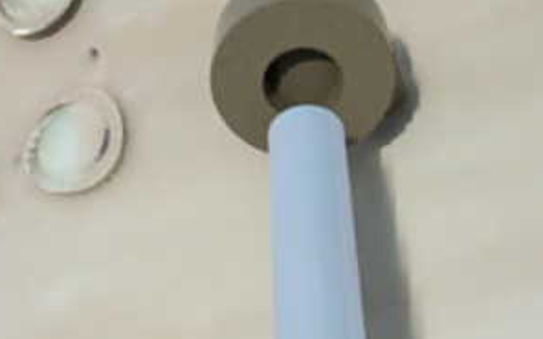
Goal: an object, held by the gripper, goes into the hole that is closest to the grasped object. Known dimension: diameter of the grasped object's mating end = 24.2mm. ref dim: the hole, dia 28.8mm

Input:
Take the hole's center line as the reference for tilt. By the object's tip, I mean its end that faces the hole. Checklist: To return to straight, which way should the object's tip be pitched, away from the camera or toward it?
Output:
The tip should be pitched 9° away from the camera.
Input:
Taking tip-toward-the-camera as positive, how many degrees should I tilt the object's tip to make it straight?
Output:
-9 degrees
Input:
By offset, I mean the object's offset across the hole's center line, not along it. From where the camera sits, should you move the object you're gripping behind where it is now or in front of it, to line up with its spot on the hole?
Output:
Behind
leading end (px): [306, 133]
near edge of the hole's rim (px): [301, 47]
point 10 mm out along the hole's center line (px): [304, 100]
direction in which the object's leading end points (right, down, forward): [-0.04, -0.81, 0.58]
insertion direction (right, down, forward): [-0.02, -0.71, 0.70]
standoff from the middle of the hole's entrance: 33.4 mm
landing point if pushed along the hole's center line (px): [303, 77]
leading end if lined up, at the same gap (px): [306, 140]
